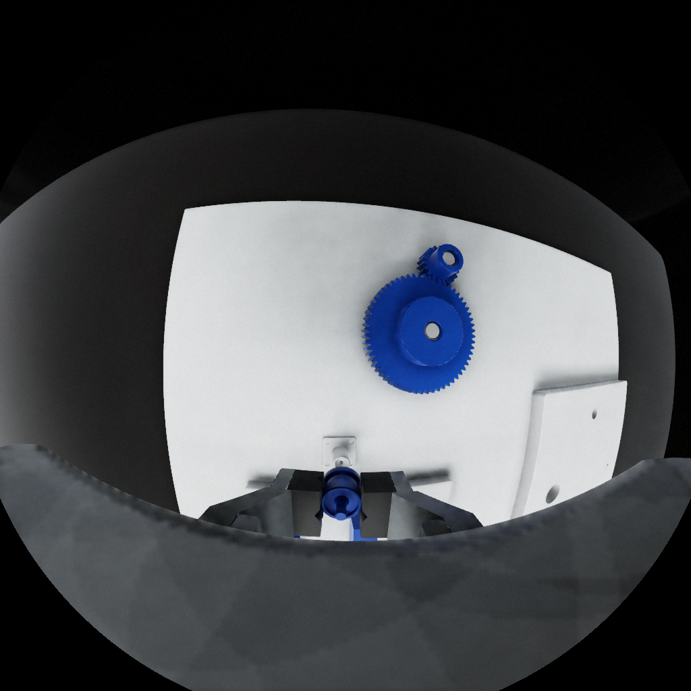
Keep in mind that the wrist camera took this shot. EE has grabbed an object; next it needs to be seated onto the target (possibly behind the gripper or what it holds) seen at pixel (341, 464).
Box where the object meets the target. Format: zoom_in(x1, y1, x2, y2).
zoom_in(290, 420, 400, 530)
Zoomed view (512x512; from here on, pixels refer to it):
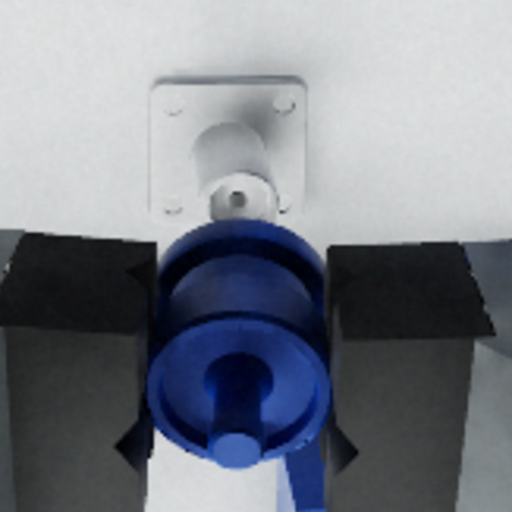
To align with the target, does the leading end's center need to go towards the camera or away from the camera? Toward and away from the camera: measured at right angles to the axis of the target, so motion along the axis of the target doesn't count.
away
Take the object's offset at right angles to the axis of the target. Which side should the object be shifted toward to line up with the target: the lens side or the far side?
the far side
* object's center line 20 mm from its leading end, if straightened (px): (268, 429)
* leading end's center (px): (241, 294)
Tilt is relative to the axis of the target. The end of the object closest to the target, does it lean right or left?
It leans right.
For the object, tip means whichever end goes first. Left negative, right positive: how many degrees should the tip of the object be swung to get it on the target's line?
-6°
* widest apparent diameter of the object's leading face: 183 px
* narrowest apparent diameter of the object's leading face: 153 px
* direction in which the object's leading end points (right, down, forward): [0.00, 0.03, 1.00]
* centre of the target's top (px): (239, 208)
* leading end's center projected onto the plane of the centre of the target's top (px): (218, 175)
